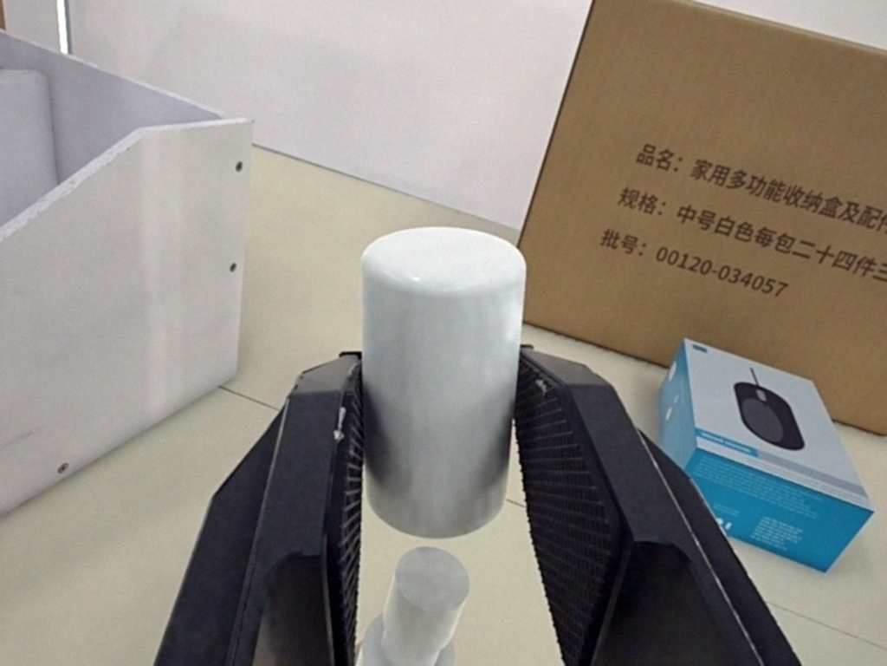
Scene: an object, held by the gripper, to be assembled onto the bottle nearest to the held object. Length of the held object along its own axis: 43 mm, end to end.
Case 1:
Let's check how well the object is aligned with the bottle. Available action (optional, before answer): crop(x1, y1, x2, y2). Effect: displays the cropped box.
crop(240, 166, 740, 666)
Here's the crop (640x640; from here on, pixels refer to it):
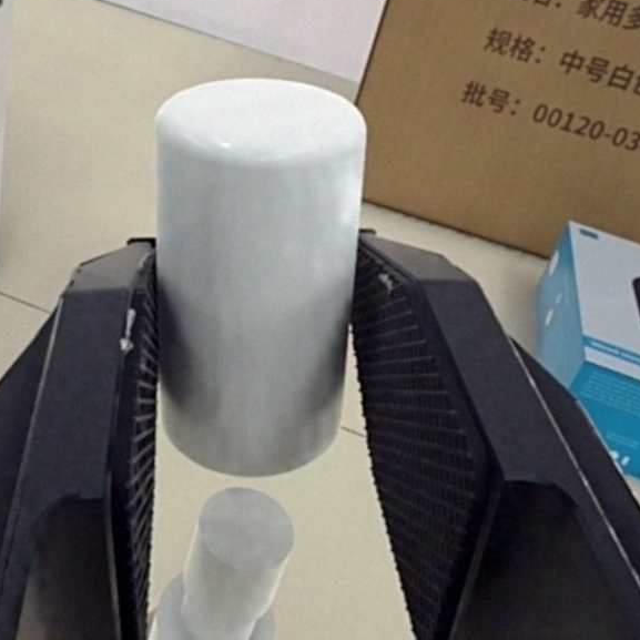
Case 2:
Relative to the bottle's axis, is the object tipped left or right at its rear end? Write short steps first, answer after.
Lower end at [250, 410]
30 mm back along its center line: [257, 209]
If it were straight, that would be at [307, 220]
The difference has a component of 51.3 px left
At about 8.69 px/mm, that's 51.3 / 8.69 = 5.9 mm
Its rear end leans asin(5.9 / 30) = 11° that way, so its lower end points right
So: left
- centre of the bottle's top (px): [248, 523]
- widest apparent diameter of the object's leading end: 181 px
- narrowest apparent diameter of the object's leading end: 124 px
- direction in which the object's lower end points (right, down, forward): [-0.03, 0.89, 0.46]
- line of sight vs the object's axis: 48°
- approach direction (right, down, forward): [-0.22, 0.85, 0.48]
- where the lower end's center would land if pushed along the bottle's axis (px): [219, 517]
